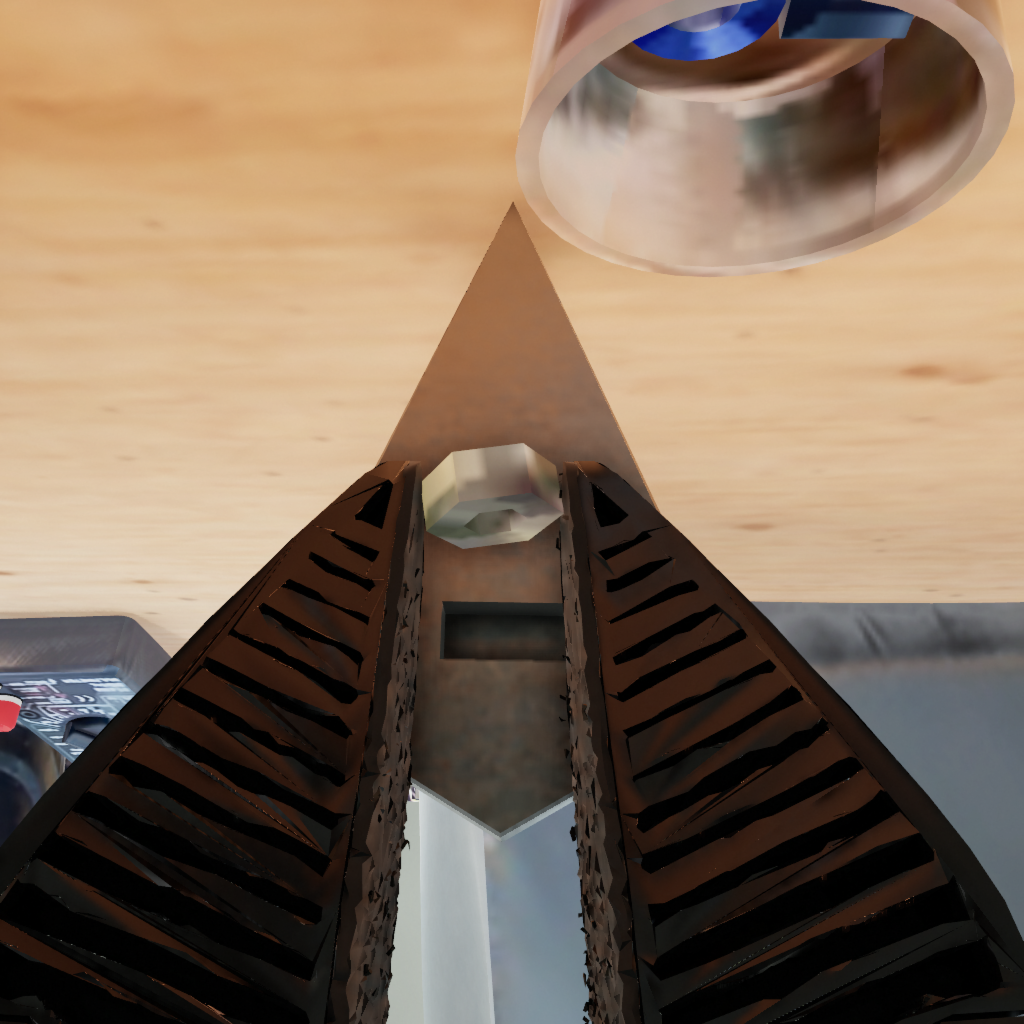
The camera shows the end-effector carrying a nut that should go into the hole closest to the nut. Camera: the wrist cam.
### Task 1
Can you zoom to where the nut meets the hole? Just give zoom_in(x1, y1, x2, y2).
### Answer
zoom_in(350, 430, 660, 740)
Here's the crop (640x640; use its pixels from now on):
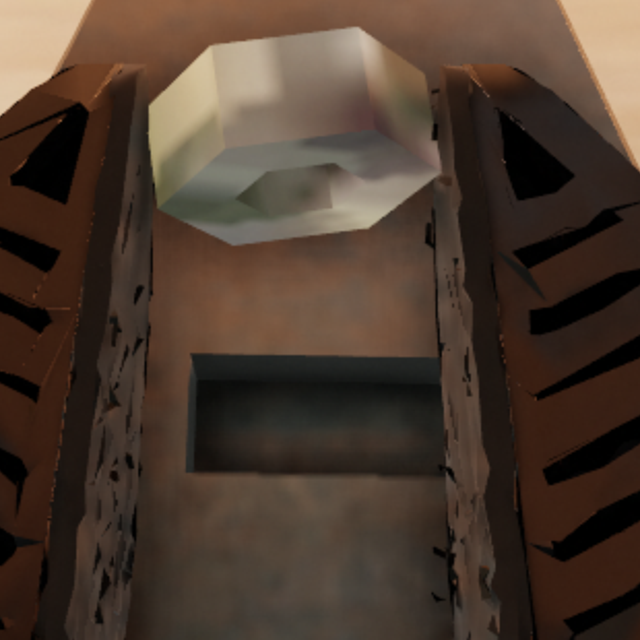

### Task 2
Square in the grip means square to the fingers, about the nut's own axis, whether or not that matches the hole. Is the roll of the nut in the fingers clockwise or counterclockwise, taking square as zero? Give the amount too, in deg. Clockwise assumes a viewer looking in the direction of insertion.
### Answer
Counterclockwise, 8°

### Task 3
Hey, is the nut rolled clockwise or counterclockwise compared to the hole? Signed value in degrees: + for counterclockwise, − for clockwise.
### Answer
9

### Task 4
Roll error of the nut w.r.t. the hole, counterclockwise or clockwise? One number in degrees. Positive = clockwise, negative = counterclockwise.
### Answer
-9

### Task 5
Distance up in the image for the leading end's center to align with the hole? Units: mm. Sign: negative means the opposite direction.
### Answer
-6

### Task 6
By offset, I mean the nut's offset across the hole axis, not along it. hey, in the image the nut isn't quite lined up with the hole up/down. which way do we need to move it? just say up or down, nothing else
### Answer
down

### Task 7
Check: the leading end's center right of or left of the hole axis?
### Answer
Left

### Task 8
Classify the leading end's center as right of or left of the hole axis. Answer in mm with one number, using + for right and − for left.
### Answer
-1

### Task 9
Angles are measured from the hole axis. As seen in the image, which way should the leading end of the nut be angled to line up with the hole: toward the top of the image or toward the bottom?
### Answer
top

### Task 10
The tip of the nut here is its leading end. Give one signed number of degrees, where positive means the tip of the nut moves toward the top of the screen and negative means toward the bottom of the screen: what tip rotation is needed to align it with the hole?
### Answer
6

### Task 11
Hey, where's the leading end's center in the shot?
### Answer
[293, 188]

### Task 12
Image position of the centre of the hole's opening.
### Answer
[318, 414]

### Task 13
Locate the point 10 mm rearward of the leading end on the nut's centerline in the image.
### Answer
[292, 99]

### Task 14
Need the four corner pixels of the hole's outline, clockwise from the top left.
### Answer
[189, 353], [450, 357], [449, 477], [185, 472]

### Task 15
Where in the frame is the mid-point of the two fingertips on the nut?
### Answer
[293, 102]

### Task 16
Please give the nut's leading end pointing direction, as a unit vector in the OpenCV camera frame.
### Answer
[-0.01, 0.40, 0.92]

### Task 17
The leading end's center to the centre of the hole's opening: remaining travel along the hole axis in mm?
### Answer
Unclear from nearly end-on: probably 20 to 34 mm. A side view would help.

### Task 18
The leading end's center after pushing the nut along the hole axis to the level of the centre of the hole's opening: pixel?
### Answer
[301, 311]
